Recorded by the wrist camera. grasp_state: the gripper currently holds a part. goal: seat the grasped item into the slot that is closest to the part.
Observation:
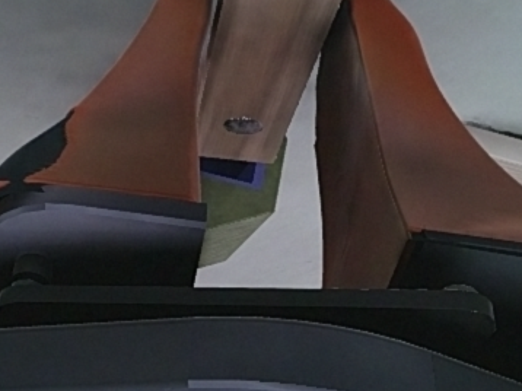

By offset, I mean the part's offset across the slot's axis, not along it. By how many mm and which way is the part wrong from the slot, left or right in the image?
1.3 mm left

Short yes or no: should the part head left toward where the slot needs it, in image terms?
No

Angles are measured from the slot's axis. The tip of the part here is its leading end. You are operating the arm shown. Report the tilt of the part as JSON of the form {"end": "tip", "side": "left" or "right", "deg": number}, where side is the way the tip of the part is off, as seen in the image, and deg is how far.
{"end": "tip", "side": "right", "deg": 6.3}

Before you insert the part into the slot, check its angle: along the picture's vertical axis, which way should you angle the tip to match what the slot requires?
Up

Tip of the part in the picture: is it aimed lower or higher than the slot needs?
lower

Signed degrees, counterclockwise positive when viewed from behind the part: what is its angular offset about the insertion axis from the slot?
+6.3

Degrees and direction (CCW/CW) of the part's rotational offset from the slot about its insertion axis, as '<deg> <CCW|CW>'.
6.3 CCW

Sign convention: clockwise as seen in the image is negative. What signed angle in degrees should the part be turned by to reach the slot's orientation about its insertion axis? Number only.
-6.3

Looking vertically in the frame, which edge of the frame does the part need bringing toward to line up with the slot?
The top edge

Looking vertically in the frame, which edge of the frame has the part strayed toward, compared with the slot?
The bottom edge

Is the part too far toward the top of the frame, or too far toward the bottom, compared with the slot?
Too far toward the bottom
